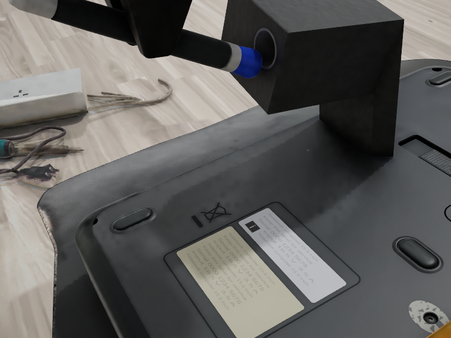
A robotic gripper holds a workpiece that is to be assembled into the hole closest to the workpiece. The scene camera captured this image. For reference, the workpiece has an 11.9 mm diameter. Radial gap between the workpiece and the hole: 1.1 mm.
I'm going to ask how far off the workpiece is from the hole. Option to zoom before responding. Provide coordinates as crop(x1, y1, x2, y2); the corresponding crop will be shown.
crop(150, 10, 300, 160)
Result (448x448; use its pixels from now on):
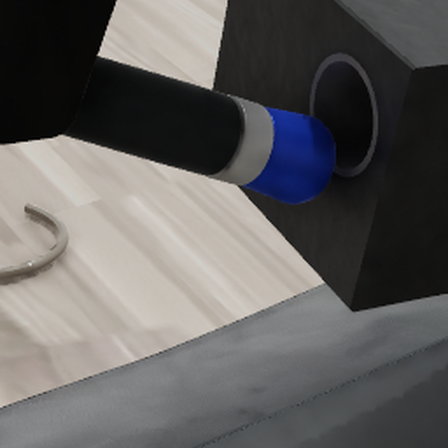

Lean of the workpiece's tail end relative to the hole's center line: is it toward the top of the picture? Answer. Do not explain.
yes

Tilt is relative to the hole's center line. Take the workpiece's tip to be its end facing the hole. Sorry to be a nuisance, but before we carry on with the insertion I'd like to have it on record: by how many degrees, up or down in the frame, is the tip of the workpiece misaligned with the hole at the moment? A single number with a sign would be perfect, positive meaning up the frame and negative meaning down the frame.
-19°

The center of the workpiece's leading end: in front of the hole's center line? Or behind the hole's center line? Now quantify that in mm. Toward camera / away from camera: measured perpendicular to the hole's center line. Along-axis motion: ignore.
4.6 mm behind

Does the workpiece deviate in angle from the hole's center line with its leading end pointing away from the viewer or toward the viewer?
away

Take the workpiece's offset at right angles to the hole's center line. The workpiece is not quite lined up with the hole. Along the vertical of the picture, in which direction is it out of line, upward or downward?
Downward

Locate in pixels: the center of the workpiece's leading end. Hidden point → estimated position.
(312, 164)

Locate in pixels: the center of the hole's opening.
(342, 115)

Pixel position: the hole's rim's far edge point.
(314, 120)

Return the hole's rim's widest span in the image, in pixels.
109

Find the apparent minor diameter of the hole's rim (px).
59

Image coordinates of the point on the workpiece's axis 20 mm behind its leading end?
(195, 129)

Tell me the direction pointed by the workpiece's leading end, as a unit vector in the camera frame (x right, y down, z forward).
[0.77, 0.10, 0.63]

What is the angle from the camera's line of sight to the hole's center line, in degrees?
57

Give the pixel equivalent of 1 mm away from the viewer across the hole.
4.2

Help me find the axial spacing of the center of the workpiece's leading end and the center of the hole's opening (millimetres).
2.7

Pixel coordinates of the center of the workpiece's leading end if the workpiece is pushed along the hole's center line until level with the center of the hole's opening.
(329, 161)

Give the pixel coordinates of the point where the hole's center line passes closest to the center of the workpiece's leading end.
(325, 118)

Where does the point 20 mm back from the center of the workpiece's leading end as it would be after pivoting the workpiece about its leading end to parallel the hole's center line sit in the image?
(182, 183)
